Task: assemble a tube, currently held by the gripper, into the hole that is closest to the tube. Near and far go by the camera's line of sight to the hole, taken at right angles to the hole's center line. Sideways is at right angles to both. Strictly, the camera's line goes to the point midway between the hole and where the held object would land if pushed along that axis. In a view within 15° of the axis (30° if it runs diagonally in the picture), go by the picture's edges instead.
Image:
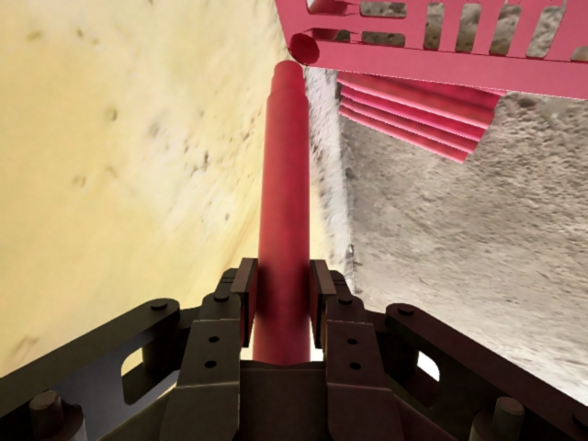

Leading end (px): (288, 72)
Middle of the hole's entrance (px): (304, 49)
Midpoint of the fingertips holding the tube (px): (283, 284)
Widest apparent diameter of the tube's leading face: 30 px
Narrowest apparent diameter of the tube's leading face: 23 px
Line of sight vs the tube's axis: 44°
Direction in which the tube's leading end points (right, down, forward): [0.01, -0.92, 0.39]
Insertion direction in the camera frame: [0.44, -0.82, 0.37]

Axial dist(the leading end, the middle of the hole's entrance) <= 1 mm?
No
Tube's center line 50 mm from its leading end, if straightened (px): (247, 131)
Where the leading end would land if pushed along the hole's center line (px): (303, 49)

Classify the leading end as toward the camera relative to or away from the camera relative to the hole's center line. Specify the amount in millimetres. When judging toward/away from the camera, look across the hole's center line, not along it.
Away, 1 mm
